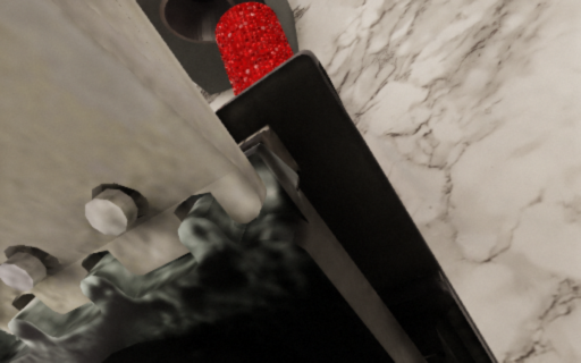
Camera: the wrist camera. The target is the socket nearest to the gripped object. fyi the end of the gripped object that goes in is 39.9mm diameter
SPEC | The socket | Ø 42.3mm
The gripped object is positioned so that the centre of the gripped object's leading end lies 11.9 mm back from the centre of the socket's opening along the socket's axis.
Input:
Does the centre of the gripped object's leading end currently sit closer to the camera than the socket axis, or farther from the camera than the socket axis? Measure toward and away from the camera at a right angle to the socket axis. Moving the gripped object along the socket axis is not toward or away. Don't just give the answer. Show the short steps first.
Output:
Leading end at [245, 27], socket at [201, 17]
Gap along the axis ≈ 11.9 mm
Pushed straight in, it lands at [244, 11]
Its miss has a component of 6.5 px closer to the camera
Scale that way ≈ 1.23 px/mm
Offset = 6.5 / 1.23 = 5.3 mm
Answer: Closer
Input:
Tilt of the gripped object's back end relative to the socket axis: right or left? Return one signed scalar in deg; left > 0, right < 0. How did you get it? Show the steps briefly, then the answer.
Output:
Leading end at [245, 27]
20 mm back along its center line: [256, 53]
If it were straight, that would be at [248, 56]
The difference has a component of 7.1 px right
At about 1.71 px/mm, that's 7.1 / 1.71 = 4.2 mm
Its back end leans asin(4.2 / 20) = 12° that way, so its leading end points left
Answer: -12
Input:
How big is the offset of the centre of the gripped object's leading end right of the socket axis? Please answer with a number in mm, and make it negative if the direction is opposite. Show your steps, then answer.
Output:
Leading end at [245, 27], socket at [201, 17]
Gap along the axis ≈ 11.9 mm
Pushed straight in, it lands at [244, 11]
Its miss has a component of 43.6 px right
Scale that way ≈ 1.66 px/mm
Offset = 43.6 / 1.66 = 26.3 mm
Answer: 26.3
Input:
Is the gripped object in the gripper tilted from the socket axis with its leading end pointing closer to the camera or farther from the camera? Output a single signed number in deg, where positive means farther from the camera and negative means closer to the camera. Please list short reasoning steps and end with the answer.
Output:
Leading end at [245, 27]
20 mm back along its center line: [256, 53]
If it were straight, that would be at [248, 56]
The difference has a component of 2.0 px closer to the camera
At about 1.08 px/mm, that's 2.0 / 1.08 = 1.9 mm
Its back end leans asin(1.9 / 20) = 5° that way, so its leading end points farther from the camera
Answer: 5
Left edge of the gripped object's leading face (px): [214, 33]
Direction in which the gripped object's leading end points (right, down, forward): [-0.34, -0.90, 0.29]
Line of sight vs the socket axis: 49°
